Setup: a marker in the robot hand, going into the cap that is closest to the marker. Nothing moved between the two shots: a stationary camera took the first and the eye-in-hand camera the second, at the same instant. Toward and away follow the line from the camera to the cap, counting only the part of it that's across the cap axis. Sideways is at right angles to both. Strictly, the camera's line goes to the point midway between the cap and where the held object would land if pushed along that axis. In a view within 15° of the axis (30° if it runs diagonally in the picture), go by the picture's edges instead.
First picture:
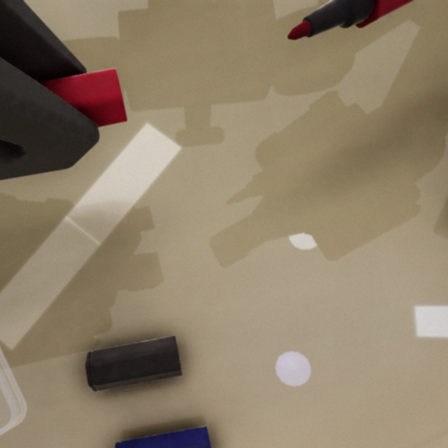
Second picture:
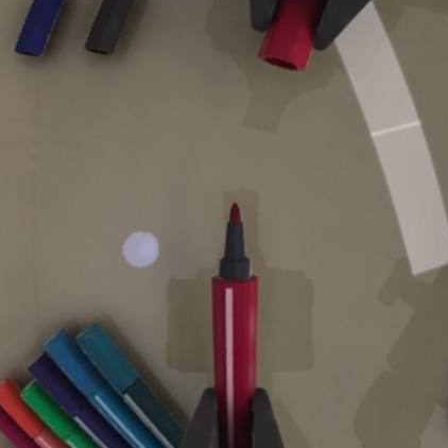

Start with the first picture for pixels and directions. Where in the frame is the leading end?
(287, 37)

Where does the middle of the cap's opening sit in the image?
(121, 94)

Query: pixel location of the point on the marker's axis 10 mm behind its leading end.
(329, 15)

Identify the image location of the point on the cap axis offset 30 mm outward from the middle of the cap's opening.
(255, 68)

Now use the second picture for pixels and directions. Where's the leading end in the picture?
(235, 202)

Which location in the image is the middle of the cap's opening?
(280, 63)

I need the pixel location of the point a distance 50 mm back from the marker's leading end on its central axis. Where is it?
(235, 396)

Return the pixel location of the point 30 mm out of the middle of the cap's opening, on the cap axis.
(241, 178)

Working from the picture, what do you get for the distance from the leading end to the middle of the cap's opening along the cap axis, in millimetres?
35 mm

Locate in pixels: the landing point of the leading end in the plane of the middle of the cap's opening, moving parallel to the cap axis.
(283, 57)

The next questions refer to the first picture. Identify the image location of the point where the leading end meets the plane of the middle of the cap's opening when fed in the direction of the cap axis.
(116, 71)

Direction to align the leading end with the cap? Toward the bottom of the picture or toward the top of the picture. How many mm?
down, 4 mm

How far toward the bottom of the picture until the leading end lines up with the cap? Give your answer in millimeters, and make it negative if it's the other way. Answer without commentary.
+4

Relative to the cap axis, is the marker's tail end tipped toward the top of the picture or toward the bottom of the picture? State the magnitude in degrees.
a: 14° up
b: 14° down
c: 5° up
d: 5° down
a

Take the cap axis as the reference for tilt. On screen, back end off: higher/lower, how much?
Higher, 14°

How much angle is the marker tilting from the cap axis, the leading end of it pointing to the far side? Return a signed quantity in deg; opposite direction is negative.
-9

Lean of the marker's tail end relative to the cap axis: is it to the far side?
yes

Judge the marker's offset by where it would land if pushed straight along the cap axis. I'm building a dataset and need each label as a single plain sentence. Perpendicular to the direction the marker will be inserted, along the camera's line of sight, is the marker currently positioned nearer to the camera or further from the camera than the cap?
It is positioned nearer to the camera.

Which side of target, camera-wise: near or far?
Near.

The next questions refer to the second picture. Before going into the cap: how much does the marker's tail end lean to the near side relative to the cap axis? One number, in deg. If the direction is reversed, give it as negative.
+2

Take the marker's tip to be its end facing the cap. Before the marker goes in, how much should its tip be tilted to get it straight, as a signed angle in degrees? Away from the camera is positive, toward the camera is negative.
-2°
